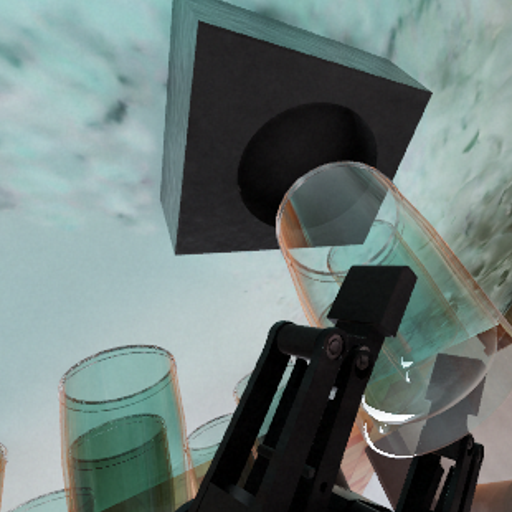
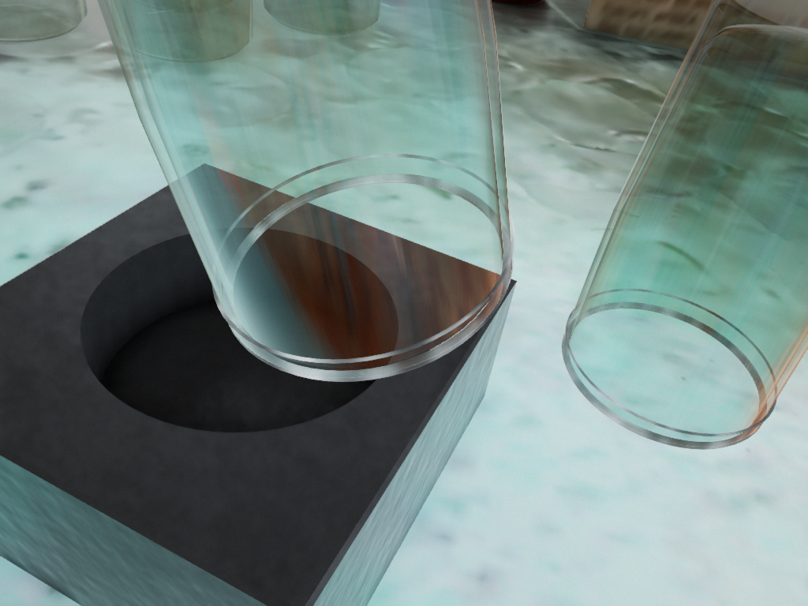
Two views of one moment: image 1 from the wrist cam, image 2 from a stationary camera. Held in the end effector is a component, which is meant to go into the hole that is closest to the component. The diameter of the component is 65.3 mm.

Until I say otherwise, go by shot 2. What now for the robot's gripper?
Tilt the component's tail end 16° to the right and 6° away from the viewer, pivoting on its leading end. Move the component 25.9 mm to the left and 4.4 mm toward the viewer. Then guide it straight in.
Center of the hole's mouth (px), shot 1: [313, 173]
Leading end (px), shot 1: [341, 222]
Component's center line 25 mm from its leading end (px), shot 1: [356, 246]
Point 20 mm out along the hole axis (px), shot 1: [331, 198]
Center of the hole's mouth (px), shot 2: [246, 313]
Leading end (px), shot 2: [366, 267]
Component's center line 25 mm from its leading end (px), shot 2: [344, 175]
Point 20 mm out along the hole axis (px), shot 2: [244, 239]
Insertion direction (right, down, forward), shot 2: [-0.12, 0.77, 0.63]
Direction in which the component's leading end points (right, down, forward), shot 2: [0.14, 0.69, 0.71]
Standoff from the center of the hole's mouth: 11.2 mm
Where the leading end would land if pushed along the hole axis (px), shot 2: [362, 306]
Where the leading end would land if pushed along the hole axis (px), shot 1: [332, 208]
